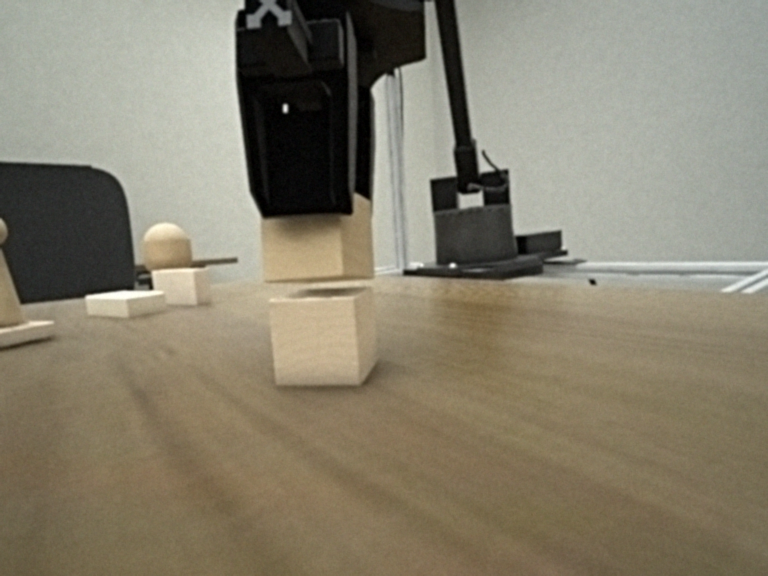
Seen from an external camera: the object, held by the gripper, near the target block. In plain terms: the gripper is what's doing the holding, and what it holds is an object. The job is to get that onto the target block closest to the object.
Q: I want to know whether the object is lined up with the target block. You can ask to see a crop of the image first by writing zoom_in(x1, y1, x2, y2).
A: zoom_in(250, 200, 450, 400)
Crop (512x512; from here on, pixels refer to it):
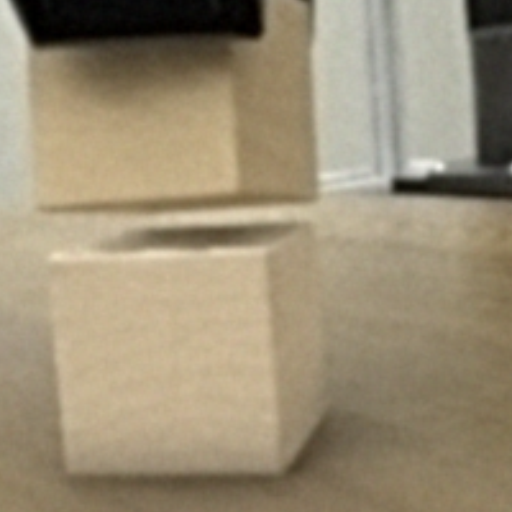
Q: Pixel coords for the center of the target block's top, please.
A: (190, 236)
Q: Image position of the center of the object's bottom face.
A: (185, 207)
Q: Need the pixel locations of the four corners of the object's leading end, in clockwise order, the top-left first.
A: (31, 212), (238, 197), (321, 203), (143, 215)
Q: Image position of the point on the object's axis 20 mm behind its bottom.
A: (177, 56)
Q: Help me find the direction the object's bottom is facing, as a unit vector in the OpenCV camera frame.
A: [0.05, 1.00, -0.02]
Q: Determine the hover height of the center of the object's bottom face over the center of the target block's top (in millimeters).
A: 4.0 mm
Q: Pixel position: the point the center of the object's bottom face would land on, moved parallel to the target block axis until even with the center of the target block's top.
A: (187, 237)
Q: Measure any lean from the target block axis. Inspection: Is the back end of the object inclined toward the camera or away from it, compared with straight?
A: The back end is inclined 7° away from the camera.
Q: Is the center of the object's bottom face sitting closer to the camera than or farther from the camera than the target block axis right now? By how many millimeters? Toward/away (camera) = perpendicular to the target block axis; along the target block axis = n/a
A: Unclear from this view: probably between 3.0 mm closer and 11.0 mm farther. A closer look or another angle would help.
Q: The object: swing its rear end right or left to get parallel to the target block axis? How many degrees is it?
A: left, 2°
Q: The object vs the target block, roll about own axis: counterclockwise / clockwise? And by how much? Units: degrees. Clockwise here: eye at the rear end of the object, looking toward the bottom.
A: clockwise, 8°
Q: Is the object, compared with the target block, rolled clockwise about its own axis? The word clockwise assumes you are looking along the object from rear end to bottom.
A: yes
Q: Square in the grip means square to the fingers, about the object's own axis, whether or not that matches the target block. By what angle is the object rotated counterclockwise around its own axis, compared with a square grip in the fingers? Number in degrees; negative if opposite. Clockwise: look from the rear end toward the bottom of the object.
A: -12
